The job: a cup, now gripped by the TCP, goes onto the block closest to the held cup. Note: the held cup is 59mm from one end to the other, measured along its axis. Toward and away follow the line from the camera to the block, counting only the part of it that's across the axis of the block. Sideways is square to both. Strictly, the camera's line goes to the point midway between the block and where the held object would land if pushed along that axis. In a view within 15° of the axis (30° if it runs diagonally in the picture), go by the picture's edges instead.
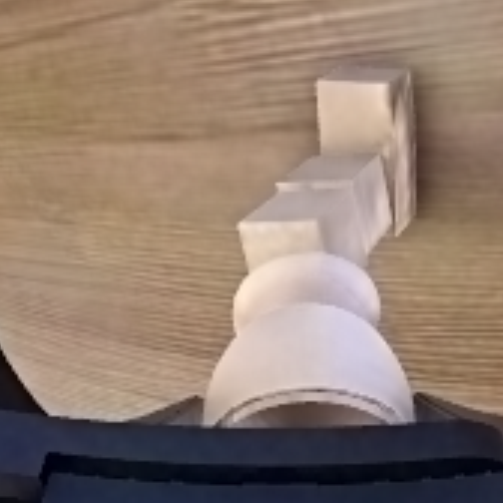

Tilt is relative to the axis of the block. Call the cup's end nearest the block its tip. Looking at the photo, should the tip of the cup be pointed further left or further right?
It should be pointed further right.
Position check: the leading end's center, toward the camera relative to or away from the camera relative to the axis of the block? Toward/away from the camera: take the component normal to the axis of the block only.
Toward
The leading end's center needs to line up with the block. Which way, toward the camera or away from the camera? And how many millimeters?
Away, 9.8 mm
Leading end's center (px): [306, 311]
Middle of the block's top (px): [284, 265]
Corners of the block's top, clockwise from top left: [234, 223], [316, 221], [336, 307], [255, 305]
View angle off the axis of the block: 39 degrees
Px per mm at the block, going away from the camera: 2.5
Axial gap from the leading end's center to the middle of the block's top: 20.9 mm
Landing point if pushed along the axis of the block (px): [335, 277]
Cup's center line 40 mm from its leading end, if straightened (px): [235, 392]
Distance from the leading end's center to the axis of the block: 17.2 mm
